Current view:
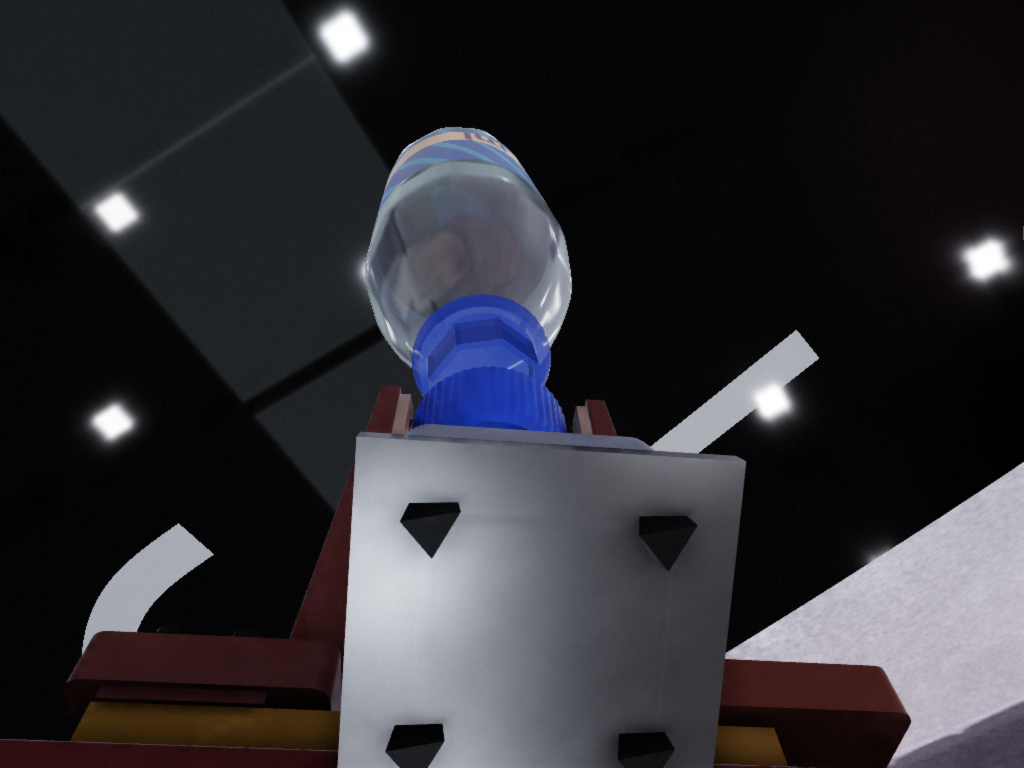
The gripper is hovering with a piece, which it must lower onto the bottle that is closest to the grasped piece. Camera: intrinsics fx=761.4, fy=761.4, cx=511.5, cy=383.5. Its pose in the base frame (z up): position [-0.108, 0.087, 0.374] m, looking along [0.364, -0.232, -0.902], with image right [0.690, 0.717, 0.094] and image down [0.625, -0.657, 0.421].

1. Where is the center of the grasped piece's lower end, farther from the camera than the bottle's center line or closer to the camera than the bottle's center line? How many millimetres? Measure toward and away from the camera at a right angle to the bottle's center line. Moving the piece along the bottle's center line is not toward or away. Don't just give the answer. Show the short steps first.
Leading end at (489, 432), bottle at (486, 392)
Gap along the axis ≈ 12.0 mm
Pushed straight on, it lands at (485, 405)
Its miss has a component of 12.6 px farther from the camera
Scale that way ≈ 4.24 px/mm
Offset = 12.6 / 4.24 = 3.0 mm
=> farther, 3.0 mm
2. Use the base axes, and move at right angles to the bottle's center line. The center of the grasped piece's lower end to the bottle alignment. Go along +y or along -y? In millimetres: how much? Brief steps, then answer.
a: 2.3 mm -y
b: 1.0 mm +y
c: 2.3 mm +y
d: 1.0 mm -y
Move right ≈ 0.6 mm, along [0.61, 0.79, 0.00]
Move farther from the camera ≈ -3.0 mm, along [0.79, -0.61, 0.00]
y: 0.6 × 0.79 + -3.0 × -0.61 = 2.3 mm
=> c
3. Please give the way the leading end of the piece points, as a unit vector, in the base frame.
[-0.04, 0.12, -0.99]
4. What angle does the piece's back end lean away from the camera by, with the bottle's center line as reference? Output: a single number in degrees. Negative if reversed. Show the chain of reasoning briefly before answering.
If it were straight, the piece would be seen about 29° from end-on
It's seen about 35° from end-on
Its back end leans 35 - 29 = 6° farther from the camera, so its leading end points closer to the camera
=> +6
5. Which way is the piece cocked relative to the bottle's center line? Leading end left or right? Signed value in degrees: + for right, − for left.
+4
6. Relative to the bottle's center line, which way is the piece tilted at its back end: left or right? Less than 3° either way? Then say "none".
left
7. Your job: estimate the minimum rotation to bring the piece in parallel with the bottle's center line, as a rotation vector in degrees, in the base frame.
[-7, -2, 0]
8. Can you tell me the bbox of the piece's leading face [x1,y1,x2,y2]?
[412, 366, 565, 491]
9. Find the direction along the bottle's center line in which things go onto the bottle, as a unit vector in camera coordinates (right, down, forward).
[-0.09, -0.42, 0.90]
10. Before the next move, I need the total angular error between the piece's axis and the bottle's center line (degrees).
7°
